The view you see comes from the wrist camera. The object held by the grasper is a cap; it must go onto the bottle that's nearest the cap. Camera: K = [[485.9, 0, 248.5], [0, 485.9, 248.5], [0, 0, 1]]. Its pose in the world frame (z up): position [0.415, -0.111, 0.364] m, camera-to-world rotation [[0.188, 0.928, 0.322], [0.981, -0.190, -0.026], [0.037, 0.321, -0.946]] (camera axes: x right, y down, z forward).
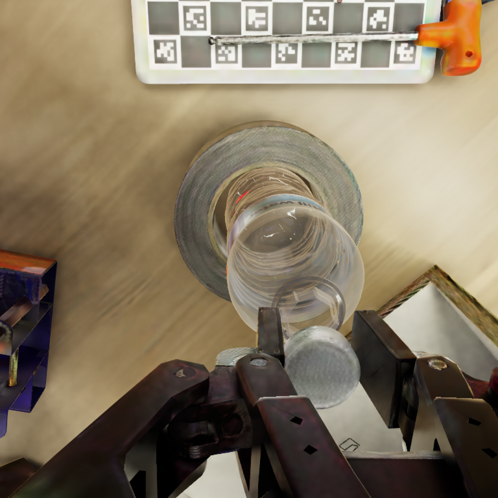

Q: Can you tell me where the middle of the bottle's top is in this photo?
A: (311, 320)
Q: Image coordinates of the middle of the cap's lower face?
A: (316, 360)
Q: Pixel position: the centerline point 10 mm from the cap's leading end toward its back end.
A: (322, 376)
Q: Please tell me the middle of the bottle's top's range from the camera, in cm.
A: 18.5 cm
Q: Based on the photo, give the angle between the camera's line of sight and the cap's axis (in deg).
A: 32 degrees
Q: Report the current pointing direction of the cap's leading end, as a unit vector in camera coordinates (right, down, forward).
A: [-0.06, -0.29, 0.96]
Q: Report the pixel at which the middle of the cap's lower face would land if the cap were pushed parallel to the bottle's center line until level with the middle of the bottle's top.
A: (308, 335)
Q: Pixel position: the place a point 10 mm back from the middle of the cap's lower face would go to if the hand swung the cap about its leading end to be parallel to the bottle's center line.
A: (321, 377)
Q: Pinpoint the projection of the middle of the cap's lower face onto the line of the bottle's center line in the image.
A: (319, 344)
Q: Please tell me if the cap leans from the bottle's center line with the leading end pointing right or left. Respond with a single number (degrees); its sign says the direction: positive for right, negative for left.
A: -2
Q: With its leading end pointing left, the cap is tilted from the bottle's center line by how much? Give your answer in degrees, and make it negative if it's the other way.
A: 2
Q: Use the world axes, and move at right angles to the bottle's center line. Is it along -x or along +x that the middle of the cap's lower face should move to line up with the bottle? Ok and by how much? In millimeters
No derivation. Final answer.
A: -x, 5.9 mm
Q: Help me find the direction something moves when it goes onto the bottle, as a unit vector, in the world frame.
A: [0.00, 0.00, -1.00]
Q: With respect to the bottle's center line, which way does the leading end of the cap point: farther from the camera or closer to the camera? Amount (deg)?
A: farther, 1 degree
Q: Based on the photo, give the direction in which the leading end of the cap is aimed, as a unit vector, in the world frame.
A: [0.03, -0.02, -1.00]
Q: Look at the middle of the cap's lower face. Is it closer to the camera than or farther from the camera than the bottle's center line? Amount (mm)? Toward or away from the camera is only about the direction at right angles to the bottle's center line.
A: farther, 5.7 mm
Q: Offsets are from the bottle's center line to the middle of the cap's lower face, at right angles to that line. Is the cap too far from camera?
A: Yes
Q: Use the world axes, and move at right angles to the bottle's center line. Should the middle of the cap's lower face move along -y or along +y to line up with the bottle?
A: +y
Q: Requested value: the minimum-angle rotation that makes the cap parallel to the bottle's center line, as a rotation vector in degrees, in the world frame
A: [1, 2, 0]
